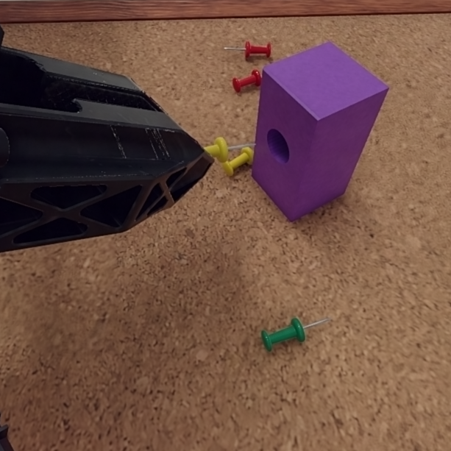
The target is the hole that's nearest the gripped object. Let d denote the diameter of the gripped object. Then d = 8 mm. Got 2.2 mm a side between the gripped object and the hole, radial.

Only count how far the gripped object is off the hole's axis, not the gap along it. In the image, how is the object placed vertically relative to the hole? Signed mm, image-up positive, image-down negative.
+3.7 mm
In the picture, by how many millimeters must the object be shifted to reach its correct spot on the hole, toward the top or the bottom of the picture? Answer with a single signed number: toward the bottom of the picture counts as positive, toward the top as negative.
+3.7 mm
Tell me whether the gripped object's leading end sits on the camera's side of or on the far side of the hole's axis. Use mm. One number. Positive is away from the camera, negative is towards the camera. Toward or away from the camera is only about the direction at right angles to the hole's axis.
-3.2
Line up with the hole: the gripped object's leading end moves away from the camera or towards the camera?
Away
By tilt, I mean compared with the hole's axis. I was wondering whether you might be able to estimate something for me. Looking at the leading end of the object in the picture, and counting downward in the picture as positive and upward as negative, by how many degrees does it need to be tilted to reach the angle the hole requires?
-12.8°
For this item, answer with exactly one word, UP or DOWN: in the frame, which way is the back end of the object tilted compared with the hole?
UP
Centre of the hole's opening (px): [277, 146]
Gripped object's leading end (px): [256, 144]
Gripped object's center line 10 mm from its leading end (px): [227, 149]
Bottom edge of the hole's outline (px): [285, 163]
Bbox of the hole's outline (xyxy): [267, 128, 289, 163]
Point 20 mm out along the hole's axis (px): [227, 170]
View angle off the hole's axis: 60.9°
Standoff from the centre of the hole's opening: 8.6 mm
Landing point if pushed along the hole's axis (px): [277, 134]
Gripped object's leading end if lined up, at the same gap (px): [256, 156]
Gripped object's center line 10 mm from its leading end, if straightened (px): [229, 156]
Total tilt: 12.8°
